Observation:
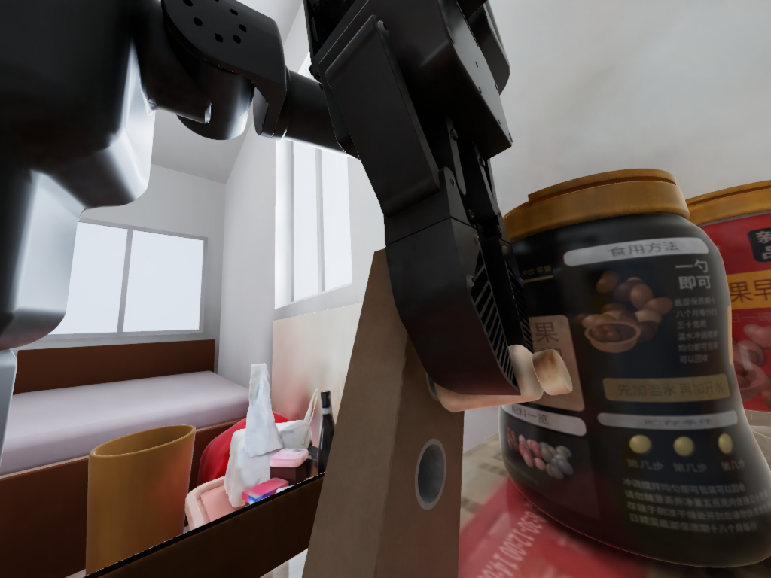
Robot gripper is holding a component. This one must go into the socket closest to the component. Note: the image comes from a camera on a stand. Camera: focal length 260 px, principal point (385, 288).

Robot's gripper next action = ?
Tilt the component's back end 14 deg down in the image and 4 deg away from the camera, pivoting on its leading end. Move the component 6.7 mm up in the image and 4.0 mm away from the camera. Then guide it straight in.
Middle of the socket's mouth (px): (439, 372)
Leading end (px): (446, 388)
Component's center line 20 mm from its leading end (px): (486, 379)
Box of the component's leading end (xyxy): [432, 365, 458, 412]
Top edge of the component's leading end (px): (441, 365)
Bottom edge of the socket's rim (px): (439, 396)
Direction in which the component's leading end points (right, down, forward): [-0.70, 0.39, 0.59]
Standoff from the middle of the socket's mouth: 5.6 mm
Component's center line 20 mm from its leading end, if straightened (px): (489, 392)
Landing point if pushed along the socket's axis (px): (435, 386)
